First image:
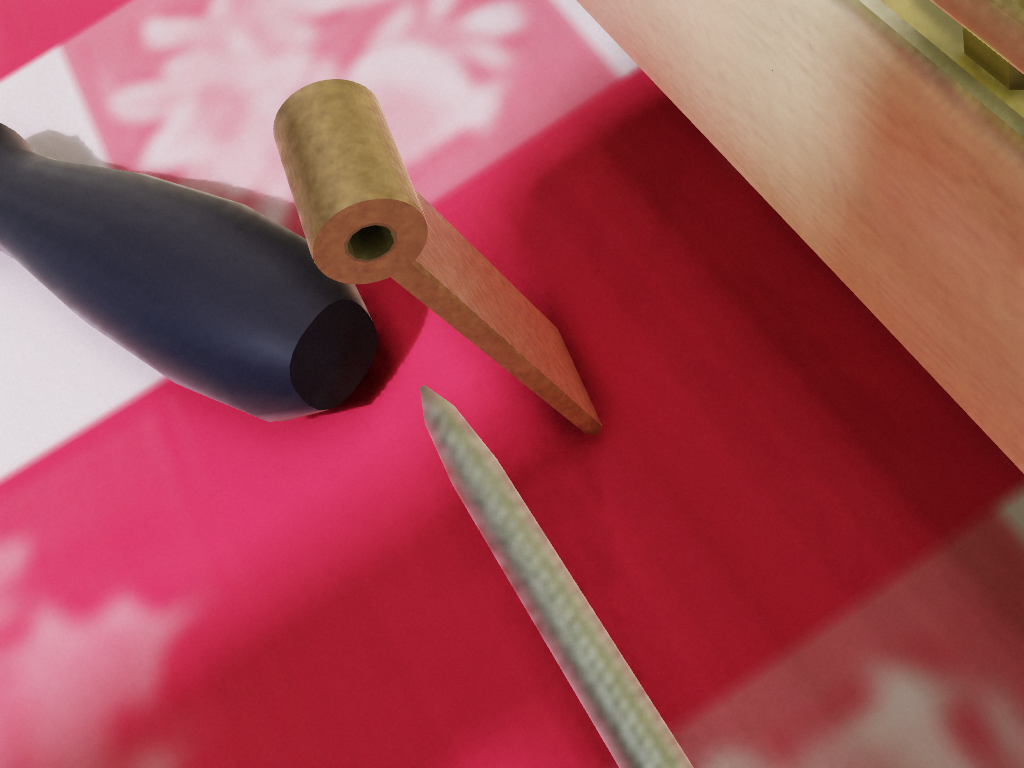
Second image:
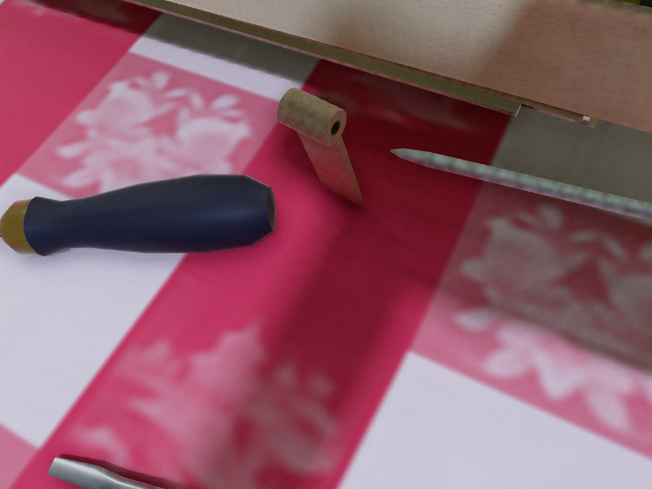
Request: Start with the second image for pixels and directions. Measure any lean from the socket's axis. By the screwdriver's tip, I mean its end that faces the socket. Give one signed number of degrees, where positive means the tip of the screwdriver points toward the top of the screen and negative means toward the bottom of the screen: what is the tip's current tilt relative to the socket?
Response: -11
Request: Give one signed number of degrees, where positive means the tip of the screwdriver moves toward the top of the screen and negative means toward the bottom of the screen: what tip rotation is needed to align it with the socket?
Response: 11
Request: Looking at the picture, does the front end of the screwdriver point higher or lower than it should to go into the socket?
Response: lower
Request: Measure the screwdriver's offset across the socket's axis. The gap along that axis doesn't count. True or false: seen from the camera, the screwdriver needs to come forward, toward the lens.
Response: False
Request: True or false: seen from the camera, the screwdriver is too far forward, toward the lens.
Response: True
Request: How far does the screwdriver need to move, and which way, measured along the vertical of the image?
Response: 1.2 mm toward the bottom
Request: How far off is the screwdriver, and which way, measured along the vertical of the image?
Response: 1.2 mm toward the top
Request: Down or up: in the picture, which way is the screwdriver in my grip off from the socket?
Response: up
